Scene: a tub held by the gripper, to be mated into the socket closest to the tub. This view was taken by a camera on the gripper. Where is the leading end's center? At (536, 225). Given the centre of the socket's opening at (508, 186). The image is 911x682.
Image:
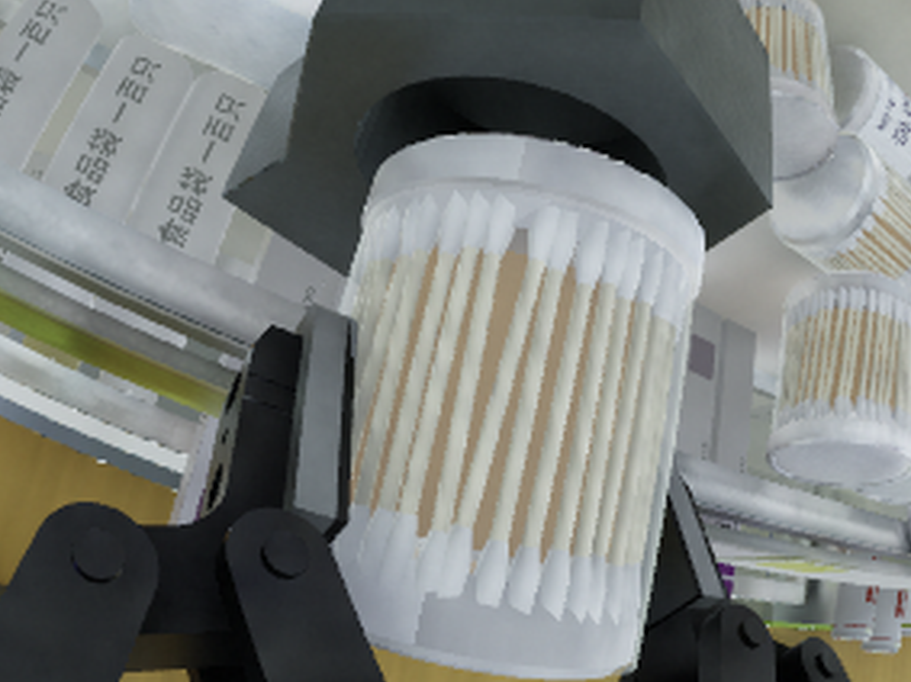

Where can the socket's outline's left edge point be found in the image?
(354, 152)
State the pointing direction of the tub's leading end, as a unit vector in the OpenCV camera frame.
[0.19, -0.88, 0.42]
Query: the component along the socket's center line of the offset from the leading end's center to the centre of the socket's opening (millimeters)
9 mm
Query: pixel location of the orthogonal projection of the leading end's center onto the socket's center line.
(498, 225)
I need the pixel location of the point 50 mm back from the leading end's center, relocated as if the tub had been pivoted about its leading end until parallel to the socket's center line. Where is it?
(477, 506)
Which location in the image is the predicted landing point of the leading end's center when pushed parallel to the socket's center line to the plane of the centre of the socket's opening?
(545, 186)
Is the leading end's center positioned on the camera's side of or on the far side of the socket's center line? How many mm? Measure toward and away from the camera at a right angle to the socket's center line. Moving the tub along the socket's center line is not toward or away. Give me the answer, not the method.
Camera's side, 3 mm
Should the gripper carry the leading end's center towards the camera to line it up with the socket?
No
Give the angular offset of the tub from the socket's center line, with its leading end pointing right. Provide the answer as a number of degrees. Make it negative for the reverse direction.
0
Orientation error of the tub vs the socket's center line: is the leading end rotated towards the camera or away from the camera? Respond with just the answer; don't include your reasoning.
Towards
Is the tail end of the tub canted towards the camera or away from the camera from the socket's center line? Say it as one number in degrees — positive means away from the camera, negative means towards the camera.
5
